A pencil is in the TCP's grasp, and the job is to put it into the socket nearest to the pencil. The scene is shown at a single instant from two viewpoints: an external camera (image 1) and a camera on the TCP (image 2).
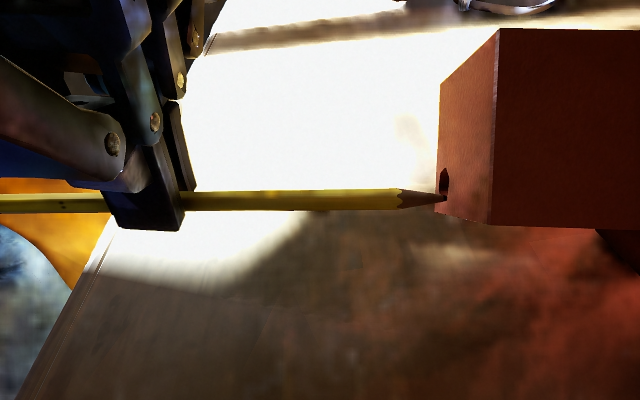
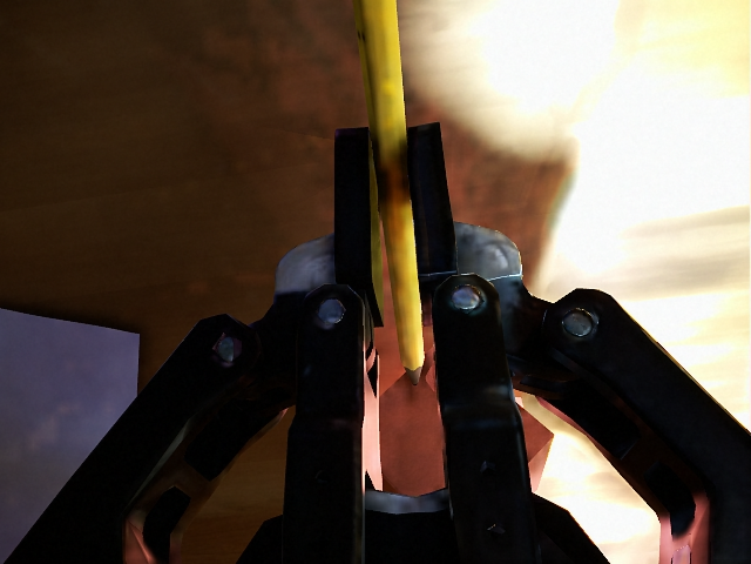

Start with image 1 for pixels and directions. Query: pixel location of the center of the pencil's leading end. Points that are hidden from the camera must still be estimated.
(447, 198)
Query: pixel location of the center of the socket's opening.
(443, 184)
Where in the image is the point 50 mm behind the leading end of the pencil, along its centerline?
(299, 200)
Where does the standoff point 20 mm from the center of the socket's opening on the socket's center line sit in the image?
(387, 182)
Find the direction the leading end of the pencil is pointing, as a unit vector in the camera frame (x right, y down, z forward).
[1.00, -0.01, -0.09]
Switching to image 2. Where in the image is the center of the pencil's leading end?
(415, 383)
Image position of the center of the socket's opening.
(443, 377)
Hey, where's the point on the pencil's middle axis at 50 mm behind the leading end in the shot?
(406, 298)
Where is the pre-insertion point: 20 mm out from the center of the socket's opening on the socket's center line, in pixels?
(441, 350)
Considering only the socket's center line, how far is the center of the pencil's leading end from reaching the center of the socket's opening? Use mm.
1.2 mm
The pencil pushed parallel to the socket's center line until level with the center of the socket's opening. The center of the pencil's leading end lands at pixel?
(415, 385)
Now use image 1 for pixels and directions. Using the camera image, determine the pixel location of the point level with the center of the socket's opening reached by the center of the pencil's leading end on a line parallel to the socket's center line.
(451, 198)
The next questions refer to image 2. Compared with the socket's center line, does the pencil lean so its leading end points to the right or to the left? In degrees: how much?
Left, 1°
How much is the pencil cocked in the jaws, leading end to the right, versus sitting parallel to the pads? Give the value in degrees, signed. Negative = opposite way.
0
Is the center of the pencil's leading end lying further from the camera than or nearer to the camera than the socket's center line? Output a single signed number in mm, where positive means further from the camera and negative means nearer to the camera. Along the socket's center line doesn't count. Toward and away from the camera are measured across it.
-1.9
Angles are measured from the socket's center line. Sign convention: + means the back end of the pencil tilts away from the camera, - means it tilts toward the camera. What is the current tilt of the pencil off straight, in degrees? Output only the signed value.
+4
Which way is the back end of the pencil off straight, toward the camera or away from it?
Away from the camera, by 4°.
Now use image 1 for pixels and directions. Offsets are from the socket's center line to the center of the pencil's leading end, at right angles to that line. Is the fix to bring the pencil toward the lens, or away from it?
Away from the lens, 8.6 mm.
